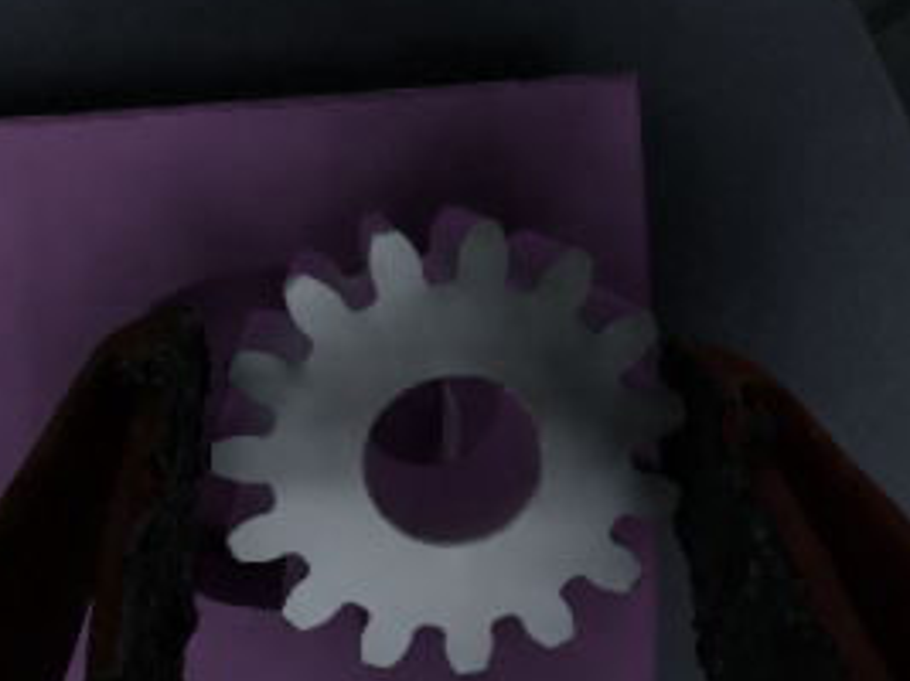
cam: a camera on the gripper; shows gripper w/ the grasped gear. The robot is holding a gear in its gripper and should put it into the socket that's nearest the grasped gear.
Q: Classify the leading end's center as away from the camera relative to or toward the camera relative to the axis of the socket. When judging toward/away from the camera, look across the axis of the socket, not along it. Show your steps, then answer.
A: Leading end at [427, 398], socket at [273, 448]
Gap along the axis ≈ 16.4 mm
Pushed straight in, it lands at [413, 361]
Its miss has a component of 72.8 px toward the camera
Scale that way ≈ 7.62 px/mm
Offset = 72.8 / 7.62 = 9.6 mm
Final answer: toward
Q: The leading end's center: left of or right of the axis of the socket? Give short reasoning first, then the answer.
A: Leading end at [427, 398], socket at [273, 448]
Gap along the axis ≈ 16.4 mm
Pushed straight in, it lands at [413, 361]
Its miss has a component of 148.7 px right
Scale that way ≈ 8.1 px/mm
Offset = 148.7 / 8.1 = 18.4 mm
Final answer: right
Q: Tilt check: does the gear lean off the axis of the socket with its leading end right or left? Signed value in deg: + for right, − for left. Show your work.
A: Leading end at [427, 398]
20 mm back along its center line: [448, 447]
If it were straight, that would be at [451, 460]
The difference has a component of 1.6 px left
At about 11.09 px/mm, that's 1.6 / 11.09 = 0.1 mm
Its back end leans asin(0.1 / 20) = 0° that way
Final answer: 0
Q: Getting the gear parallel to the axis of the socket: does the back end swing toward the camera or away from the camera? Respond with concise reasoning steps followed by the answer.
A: If it were straight, the gear would be seen about 18° from end-on
It's seen about 14° from end-on
Its back end leans 18 - 14 = 4° toward the camera, so its leading end points away from the camera
Final answer: away
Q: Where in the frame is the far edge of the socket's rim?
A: [294, 610]
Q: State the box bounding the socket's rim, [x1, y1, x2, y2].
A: [87, 267, 458, 611]
